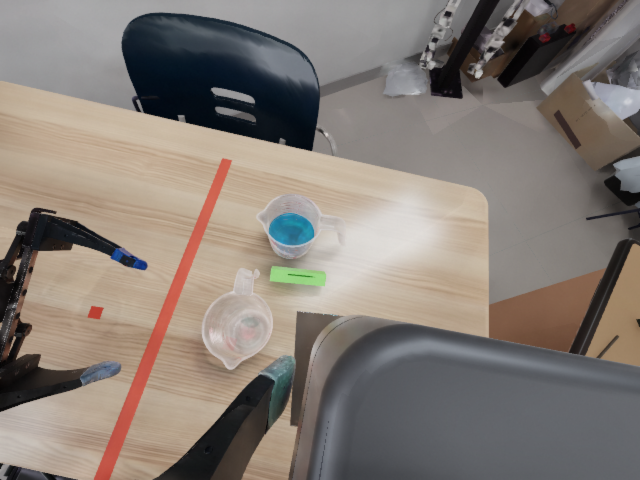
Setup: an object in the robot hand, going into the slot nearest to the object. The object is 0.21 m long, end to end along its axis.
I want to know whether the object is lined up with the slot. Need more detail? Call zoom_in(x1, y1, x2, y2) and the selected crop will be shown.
zoom_in(280, 240, 380, 340)
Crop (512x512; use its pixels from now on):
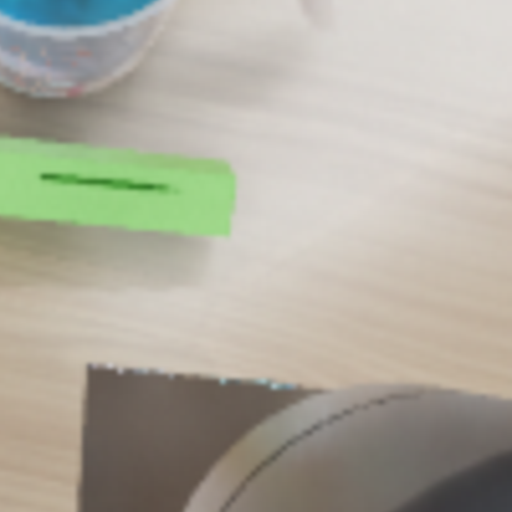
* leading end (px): (208, 377)
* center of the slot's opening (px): (110, 183)
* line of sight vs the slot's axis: 11°
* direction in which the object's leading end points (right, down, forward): [-0.09, -0.05, 0.99]
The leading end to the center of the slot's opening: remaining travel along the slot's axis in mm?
Unclear from nearly end-on: roughly 179 to 228 mm. A look from the side would help.
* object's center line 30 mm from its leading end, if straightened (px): (229, 436)
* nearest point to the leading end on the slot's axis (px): (163, 400)
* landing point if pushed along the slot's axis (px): (136, 170)
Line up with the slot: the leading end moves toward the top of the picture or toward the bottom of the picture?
down
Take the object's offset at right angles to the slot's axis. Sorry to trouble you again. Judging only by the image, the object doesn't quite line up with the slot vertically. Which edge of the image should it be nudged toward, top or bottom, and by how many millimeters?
Bottom, 4.0 mm
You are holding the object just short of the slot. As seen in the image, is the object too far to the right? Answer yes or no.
Yes
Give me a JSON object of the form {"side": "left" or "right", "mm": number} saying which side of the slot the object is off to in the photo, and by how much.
{"side": "right", "mm": 8.2}
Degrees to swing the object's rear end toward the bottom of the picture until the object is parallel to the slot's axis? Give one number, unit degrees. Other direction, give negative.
1
